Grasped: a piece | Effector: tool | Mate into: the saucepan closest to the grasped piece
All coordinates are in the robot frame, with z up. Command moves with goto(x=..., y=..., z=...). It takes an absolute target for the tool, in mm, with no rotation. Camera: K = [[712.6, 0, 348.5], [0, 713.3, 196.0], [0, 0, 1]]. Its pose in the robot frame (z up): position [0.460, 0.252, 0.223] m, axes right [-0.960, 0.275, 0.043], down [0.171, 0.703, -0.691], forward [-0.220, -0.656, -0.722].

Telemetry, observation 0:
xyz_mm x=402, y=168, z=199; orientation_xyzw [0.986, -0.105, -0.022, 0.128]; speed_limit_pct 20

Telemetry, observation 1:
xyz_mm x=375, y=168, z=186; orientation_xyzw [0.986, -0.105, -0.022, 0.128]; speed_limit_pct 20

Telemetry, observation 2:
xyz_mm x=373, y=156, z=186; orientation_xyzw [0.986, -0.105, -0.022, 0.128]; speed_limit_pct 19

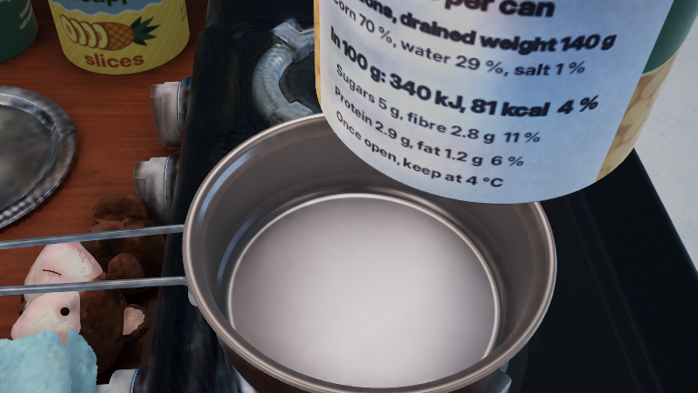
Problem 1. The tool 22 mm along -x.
goto(x=351, y=156, z=186)

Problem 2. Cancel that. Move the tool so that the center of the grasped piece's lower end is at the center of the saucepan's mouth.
goto(x=389, y=146, z=132)
